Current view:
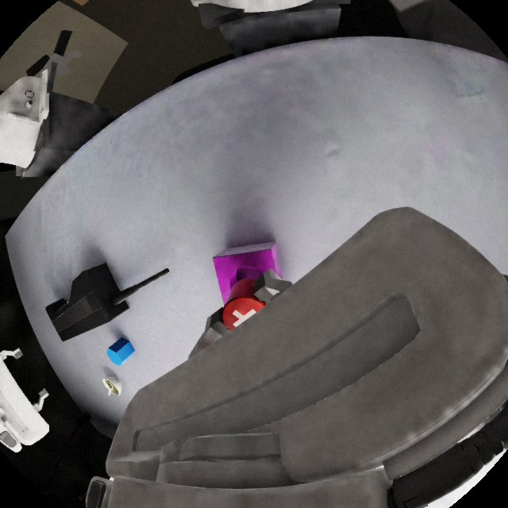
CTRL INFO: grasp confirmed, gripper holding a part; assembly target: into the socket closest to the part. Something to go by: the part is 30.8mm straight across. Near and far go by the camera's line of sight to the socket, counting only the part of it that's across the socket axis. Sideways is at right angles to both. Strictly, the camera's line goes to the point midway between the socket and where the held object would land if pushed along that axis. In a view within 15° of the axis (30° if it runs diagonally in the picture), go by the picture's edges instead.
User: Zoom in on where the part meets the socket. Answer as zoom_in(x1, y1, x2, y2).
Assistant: zoom_in(200, 240, 300, 340)
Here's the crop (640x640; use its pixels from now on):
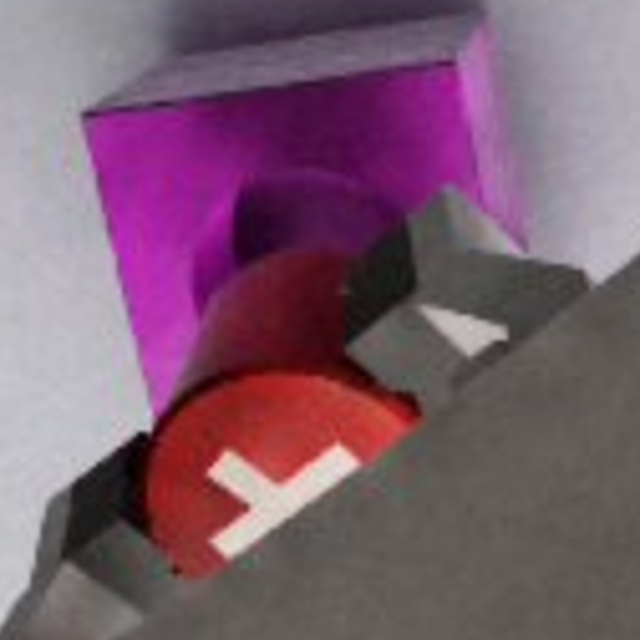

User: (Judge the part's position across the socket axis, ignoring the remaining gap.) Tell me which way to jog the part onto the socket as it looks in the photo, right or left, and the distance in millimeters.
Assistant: Left, 6 millimeters

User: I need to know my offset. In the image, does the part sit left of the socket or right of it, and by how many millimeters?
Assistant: Right of it, 6 mm

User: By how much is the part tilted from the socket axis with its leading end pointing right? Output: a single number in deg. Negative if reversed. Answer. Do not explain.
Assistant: -7

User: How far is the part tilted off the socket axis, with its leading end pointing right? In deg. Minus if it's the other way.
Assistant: -7

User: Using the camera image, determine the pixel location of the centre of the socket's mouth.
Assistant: (310, 289)

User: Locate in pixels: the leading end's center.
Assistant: (324, 365)

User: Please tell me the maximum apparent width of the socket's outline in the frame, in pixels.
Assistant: 251

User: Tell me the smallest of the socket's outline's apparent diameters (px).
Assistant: 226

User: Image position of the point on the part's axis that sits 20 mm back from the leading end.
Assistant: (304, 450)

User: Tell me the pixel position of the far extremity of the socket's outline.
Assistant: (256, 383)

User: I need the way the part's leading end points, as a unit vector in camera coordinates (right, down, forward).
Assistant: [0.09, -0.26, 0.96]

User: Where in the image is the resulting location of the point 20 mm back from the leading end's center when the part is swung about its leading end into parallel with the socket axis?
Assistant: (282, 443)

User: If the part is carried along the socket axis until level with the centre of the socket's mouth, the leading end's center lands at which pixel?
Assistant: (347, 323)
